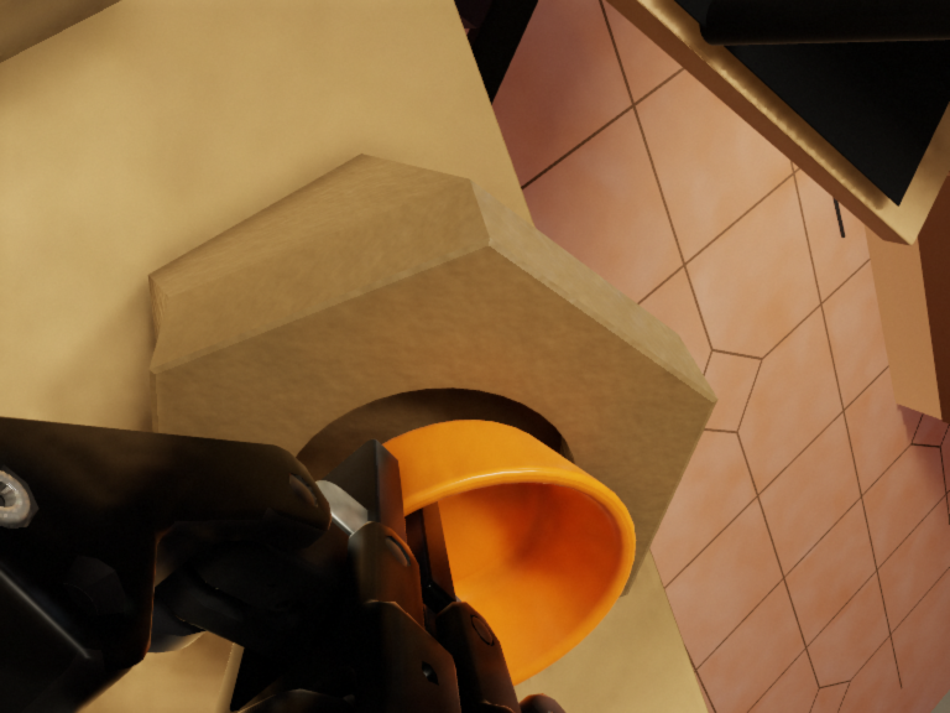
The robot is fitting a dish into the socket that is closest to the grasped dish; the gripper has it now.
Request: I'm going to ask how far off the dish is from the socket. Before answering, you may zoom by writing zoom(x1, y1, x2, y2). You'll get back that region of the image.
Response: zoom(240, 230, 720, 710)
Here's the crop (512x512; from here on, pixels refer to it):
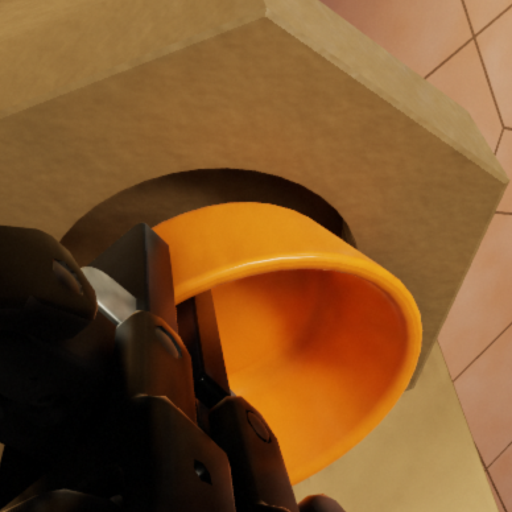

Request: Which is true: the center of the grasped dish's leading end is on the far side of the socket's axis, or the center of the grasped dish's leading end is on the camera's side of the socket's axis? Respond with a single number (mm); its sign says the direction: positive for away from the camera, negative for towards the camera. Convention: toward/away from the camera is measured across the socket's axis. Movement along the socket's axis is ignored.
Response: -3.1
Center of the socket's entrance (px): (204, 291)

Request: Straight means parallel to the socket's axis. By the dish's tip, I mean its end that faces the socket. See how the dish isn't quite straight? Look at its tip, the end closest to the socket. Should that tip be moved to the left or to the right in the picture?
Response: Right
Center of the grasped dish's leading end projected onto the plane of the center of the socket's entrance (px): (206, 282)
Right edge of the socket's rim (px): (359, 266)

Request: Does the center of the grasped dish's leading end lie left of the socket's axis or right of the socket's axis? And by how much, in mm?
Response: 0.6 mm right
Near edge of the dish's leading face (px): (195, 204)

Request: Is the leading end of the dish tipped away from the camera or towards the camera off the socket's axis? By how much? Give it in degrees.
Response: 0.9° towards
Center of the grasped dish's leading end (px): (209, 302)
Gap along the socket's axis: 6.2 mm
